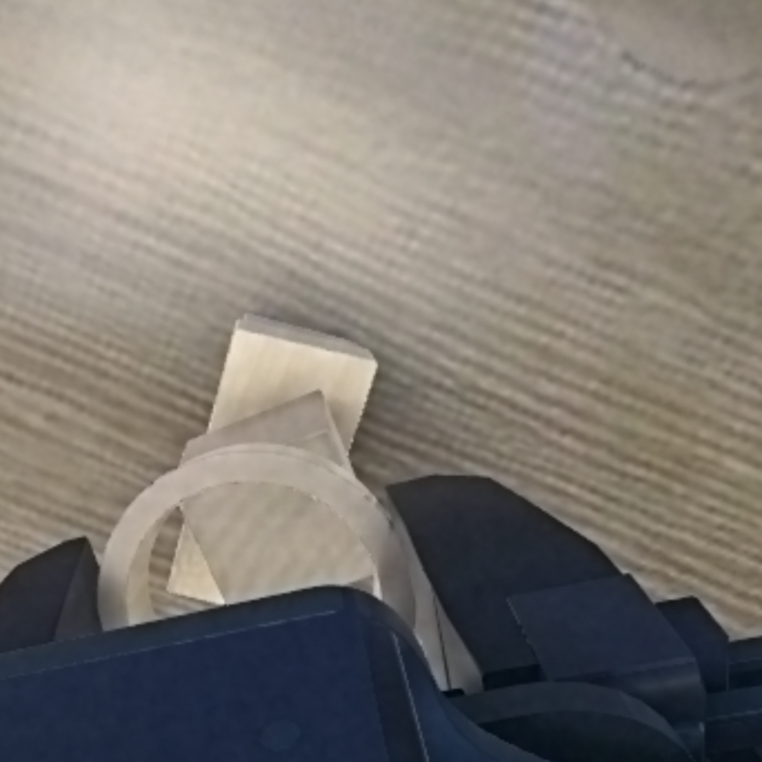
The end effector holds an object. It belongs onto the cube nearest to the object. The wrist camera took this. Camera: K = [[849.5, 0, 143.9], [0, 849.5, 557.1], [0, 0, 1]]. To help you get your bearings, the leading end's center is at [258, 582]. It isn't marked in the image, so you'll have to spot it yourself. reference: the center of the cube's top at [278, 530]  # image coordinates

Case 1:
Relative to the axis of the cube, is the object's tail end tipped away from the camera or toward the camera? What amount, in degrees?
toward, 12 degrees
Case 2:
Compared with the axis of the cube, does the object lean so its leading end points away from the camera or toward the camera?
away
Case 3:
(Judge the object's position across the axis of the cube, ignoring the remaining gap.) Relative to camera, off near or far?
Near
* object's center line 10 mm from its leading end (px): [253, 597]
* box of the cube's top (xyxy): [168, 424, 387, 624]
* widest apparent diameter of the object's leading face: 285 px
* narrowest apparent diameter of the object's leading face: 268 px
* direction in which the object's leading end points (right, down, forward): [0.20, -0.19, 0.96]
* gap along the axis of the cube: 26 mm
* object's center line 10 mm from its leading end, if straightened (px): [257, 612]
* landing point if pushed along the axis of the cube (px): [260, 521]
